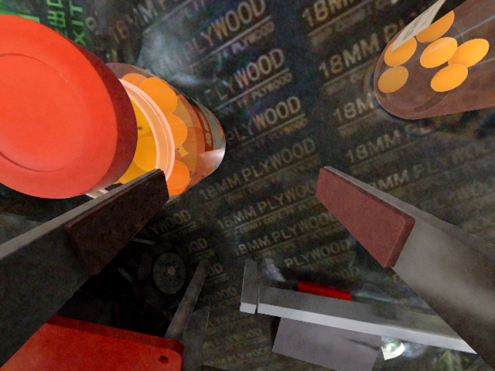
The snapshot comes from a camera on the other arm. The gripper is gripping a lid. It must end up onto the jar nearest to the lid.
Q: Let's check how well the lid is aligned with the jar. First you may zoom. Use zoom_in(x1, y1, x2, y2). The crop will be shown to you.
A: zoom_in(0, 0, 300, 300)
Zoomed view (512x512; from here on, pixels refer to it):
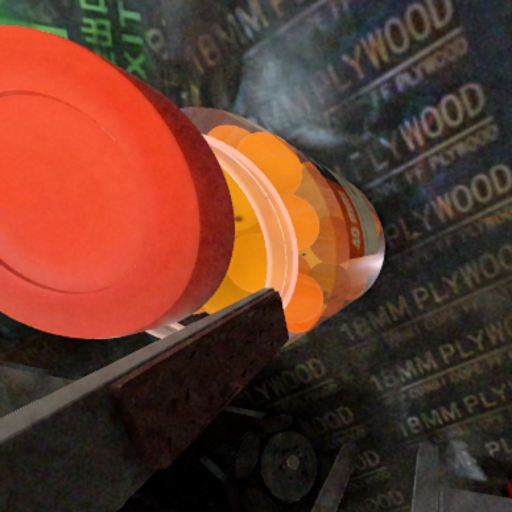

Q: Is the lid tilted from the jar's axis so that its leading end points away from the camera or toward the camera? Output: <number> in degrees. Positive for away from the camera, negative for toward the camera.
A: +4

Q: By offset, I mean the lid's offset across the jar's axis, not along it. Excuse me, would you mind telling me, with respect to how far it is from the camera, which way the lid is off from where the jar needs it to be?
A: Too far from the camera

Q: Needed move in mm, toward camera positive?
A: 13.5 mm

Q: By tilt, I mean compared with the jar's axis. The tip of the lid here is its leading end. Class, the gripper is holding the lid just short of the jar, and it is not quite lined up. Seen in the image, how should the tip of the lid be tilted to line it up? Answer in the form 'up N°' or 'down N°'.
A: up 3°

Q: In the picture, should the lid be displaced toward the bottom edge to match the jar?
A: Yes

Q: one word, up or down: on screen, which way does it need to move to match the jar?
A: down

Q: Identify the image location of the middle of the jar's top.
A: (169, 247)

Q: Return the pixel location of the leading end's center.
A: (106, 209)

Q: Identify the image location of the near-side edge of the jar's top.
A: (273, 251)

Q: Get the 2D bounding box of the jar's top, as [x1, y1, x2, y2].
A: [65, 124, 273, 346]

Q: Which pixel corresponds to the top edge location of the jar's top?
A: (142, 123)

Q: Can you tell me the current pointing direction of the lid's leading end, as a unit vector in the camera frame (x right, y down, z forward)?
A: [-0.01, -0.22, 0.98]

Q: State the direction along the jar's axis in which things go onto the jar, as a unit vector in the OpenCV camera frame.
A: [0.07, -0.27, 0.96]

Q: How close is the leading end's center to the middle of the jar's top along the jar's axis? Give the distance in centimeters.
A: 1.50 cm

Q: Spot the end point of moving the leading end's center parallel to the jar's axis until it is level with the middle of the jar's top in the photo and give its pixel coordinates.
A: (139, 212)

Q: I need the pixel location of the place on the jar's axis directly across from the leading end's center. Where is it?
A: (141, 248)
